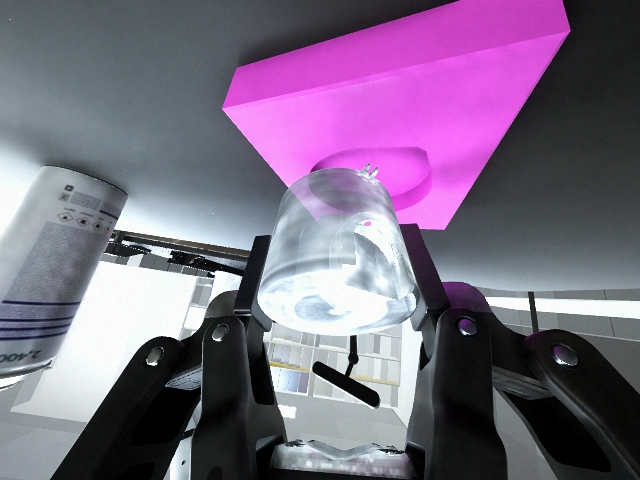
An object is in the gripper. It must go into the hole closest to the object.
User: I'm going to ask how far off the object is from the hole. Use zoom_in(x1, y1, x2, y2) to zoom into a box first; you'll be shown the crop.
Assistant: zoom_in(120, 60, 460, 400)
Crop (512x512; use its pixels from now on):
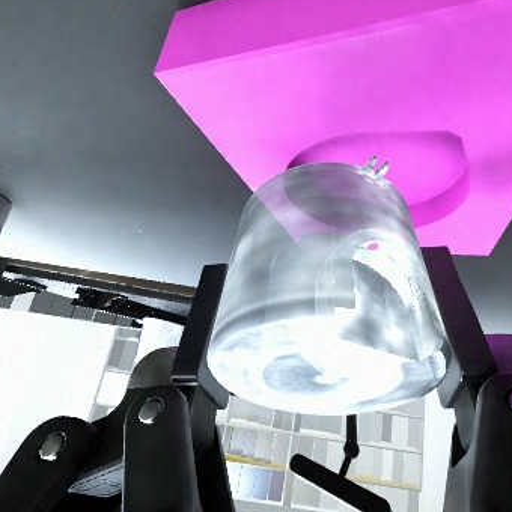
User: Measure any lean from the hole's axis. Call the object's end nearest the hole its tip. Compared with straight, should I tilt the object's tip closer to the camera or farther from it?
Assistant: Closer to the camera.
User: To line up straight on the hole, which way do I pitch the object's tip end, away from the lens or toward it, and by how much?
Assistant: Toward the lens, 25°
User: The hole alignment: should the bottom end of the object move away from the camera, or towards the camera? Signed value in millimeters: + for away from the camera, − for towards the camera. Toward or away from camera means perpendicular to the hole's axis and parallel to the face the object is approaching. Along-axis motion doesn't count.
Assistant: -4.4
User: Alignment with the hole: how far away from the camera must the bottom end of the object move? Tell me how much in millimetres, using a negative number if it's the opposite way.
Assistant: -4.4
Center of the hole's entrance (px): (374, 192)
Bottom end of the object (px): (327, 235)
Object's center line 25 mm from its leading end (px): (329, 292)
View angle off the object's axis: 42°
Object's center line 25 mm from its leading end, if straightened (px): (317, 305)
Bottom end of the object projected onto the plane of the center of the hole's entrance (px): (332, 195)
